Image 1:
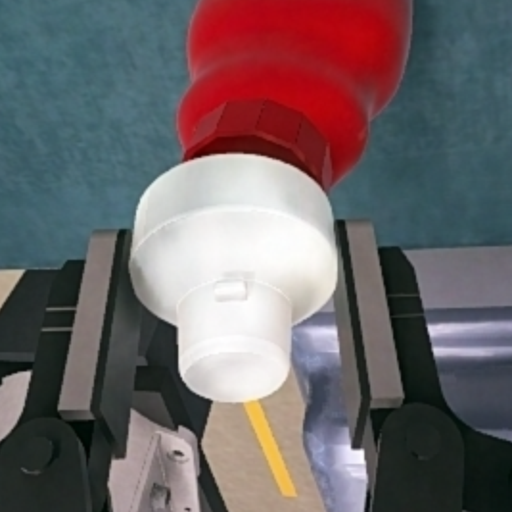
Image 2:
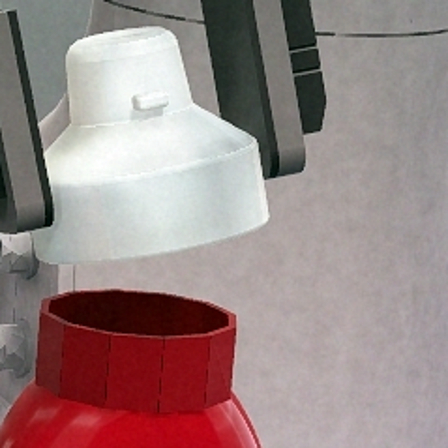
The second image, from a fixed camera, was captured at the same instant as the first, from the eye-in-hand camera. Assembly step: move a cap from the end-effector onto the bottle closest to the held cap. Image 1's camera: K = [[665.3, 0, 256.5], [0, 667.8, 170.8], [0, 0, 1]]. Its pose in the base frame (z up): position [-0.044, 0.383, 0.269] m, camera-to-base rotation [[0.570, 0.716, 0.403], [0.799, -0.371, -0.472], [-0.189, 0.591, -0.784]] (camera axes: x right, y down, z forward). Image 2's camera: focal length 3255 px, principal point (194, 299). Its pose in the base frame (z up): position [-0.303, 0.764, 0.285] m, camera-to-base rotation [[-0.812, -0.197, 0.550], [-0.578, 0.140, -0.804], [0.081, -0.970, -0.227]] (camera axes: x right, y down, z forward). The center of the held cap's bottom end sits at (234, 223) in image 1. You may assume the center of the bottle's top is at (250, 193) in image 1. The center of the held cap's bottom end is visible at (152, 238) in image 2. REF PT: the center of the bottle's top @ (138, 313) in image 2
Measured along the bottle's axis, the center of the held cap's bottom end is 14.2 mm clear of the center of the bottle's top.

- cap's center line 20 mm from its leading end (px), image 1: (234, 303)
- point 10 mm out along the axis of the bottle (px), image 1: (241, 221)
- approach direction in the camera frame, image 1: [0.19, -0.59, 0.78]
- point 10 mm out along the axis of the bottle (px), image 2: (142, 258)
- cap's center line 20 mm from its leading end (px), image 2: (134, 126)
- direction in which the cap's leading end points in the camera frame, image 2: [0.16, 0.97, 0.17]
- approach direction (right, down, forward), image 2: [-0.08, 0.97, 0.23]
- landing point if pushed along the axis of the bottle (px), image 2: (146, 317)
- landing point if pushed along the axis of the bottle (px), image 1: (248, 183)

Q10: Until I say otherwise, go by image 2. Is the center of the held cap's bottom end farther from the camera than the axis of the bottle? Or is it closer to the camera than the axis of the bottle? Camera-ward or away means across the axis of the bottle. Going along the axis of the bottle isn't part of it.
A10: closer

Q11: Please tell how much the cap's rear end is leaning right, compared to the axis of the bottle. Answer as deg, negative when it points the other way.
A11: -14

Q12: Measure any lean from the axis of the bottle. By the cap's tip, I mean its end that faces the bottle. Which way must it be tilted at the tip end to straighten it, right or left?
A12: left

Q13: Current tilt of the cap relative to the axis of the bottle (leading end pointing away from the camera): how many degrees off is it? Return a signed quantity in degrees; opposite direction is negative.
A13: -3

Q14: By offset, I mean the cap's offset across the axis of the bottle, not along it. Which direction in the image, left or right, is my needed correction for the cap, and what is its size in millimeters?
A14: Left, 1.5 mm

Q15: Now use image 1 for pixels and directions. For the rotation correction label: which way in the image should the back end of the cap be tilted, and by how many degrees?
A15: Left, 14°

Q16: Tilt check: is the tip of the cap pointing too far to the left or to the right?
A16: left

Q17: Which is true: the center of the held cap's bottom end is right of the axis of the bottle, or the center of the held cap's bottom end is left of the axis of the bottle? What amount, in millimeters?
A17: 1.3 mm left

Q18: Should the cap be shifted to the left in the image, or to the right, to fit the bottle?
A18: It should be shifted to the right.
